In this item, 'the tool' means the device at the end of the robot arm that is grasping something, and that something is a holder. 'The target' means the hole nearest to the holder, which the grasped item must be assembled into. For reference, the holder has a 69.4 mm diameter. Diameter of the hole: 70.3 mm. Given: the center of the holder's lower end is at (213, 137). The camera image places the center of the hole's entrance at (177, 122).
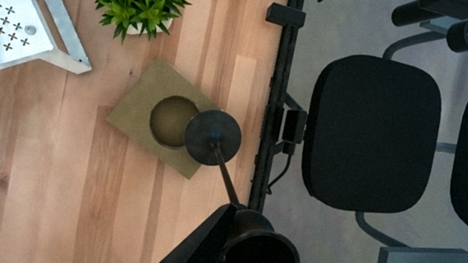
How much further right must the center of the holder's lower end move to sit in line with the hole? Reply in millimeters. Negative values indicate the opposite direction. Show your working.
Leading end at (213, 137), hole at (177, 122)
Gap along the axis ≈ 33.2 mm
Pushed straight in, it lands at (208, 135)
Its miss has a component of 31.2 px right
Scale that way ≈ 0.77 px/mm
Offset = 31.2 / 0.77 = 40.5 mm
Final answer: -40.5

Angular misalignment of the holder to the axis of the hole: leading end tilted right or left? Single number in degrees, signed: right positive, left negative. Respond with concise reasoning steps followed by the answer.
Leading end at (213, 137)
50 mm back along its center line: (216, 148)
If it were straight, that would be at (221, 142)
The difference has a component of 5.0 px left
At about 0.96 px/mm, that's 5.0 / 0.96 = 5.2 mm
Its rear end leans asin(5.2 / 50) = 6° that way, so its leading end points right
Final answer: 6

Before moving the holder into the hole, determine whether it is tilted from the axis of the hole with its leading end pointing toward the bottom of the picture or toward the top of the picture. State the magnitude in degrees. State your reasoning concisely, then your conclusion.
Leading end at (213, 137)
50 mm back along its center line: (216, 148)
If it were straight, that would be at (221, 142)
The difference has a component of 5.5 px toward the bottom of the picture
At about 0.97 px/mm, that's 5.5 / 0.97 = 5.7 mm
Its rear end leans asin(5.7 / 50) = 7° that way, so its leading end points toward the top of the picture
Final answer: up, 7°

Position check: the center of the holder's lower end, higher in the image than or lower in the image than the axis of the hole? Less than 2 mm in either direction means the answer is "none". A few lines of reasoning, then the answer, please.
Leading end at (213, 137), hole at (177, 122)
Gap along the axis ≈ 33.2 mm
Pushed straight in, it lands at (208, 135)
Its miss has a component of 12.9 px toward the bottom of the picture
Scale that way ≈ 0.76 px/mm
Offset = 12.9 / 0.76 = 17.0 mm
Final answer: lower

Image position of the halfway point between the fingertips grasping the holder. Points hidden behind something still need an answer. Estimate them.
(258, 227)

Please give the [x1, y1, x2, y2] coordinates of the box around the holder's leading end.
[183, 109, 241, 165]

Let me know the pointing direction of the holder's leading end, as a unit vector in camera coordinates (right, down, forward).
[-0.15, -0.19, 0.97]

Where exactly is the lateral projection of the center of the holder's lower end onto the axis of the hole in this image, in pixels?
(178, 124)
